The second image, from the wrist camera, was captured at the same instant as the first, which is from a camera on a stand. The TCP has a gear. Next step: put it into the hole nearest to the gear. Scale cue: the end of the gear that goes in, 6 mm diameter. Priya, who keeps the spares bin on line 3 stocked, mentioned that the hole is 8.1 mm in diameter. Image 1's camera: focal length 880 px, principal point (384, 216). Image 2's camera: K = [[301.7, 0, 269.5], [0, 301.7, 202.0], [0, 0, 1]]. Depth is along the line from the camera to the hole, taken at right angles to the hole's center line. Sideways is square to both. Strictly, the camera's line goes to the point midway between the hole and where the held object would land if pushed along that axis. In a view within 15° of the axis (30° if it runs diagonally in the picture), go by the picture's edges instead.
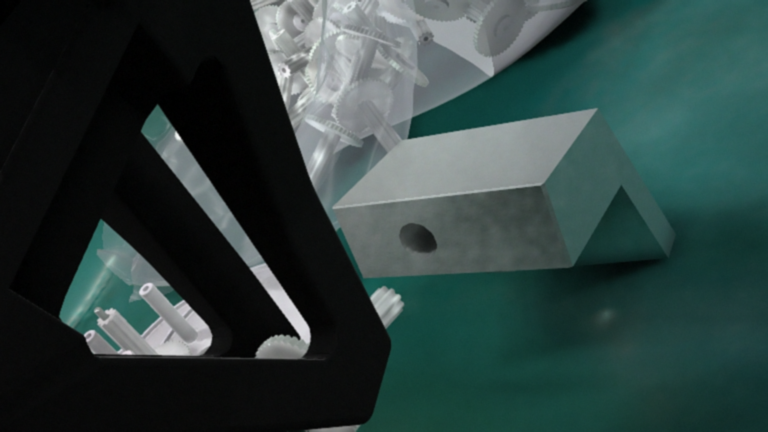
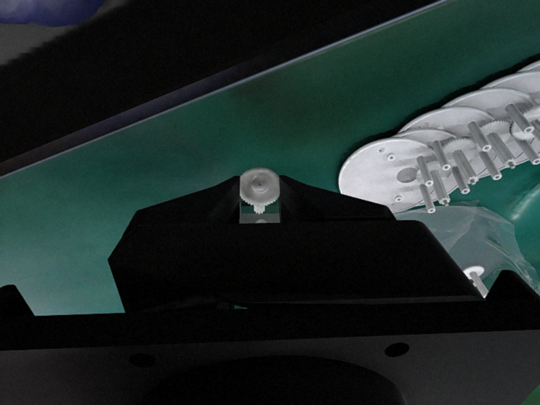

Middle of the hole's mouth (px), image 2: (261, 225)
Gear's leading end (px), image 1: (390, 299)
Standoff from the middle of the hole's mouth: 14.4 mm

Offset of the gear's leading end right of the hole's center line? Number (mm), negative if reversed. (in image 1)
3.1
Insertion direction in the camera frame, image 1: [0.48, -0.51, 0.71]
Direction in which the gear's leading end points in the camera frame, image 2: [-0.04, 0.46, 0.89]

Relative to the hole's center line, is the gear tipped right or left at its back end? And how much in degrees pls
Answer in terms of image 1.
Left, 3°

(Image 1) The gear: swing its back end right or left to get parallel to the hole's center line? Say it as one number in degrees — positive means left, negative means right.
-3
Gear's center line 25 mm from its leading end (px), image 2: (259, 186)
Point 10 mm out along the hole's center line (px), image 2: (260, 218)
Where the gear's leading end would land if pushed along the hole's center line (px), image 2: (261, 219)

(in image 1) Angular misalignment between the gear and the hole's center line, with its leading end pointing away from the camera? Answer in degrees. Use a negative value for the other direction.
-4
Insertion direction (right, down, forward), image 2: [0.05, 0.45, 0.89]
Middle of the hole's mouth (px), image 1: (417, 241)

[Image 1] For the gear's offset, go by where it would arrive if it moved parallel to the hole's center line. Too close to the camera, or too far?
Too far.

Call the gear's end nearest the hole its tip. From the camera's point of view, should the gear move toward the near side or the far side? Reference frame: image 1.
Toward the near side.
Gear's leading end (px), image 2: (259, 209)
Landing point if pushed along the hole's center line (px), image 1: (425, 256)
